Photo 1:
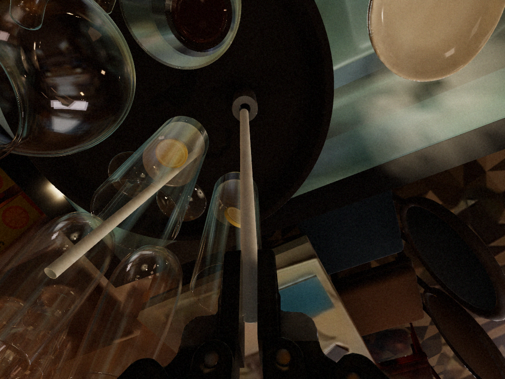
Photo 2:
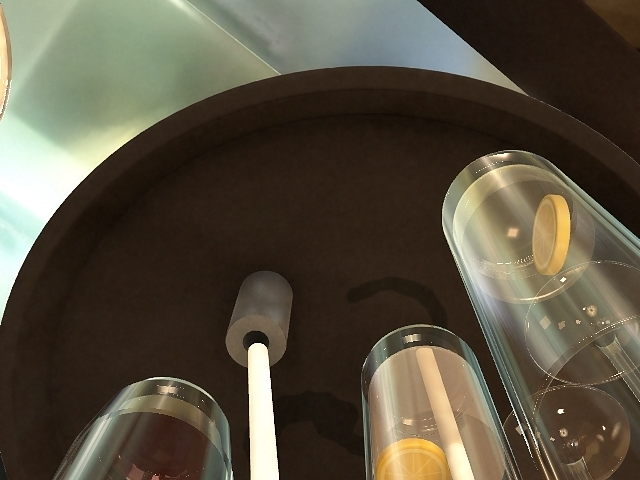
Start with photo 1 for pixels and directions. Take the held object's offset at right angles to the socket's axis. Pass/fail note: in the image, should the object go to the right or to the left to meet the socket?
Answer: To the right
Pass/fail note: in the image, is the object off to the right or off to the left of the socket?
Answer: Off to the left
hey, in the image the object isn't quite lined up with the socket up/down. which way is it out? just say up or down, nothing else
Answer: down
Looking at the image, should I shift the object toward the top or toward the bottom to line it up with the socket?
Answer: Shift it toward the top of the image.
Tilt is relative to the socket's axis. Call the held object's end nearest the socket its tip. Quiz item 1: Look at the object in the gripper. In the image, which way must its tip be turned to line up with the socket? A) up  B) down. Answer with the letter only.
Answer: B
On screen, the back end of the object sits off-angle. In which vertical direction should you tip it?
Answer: Up
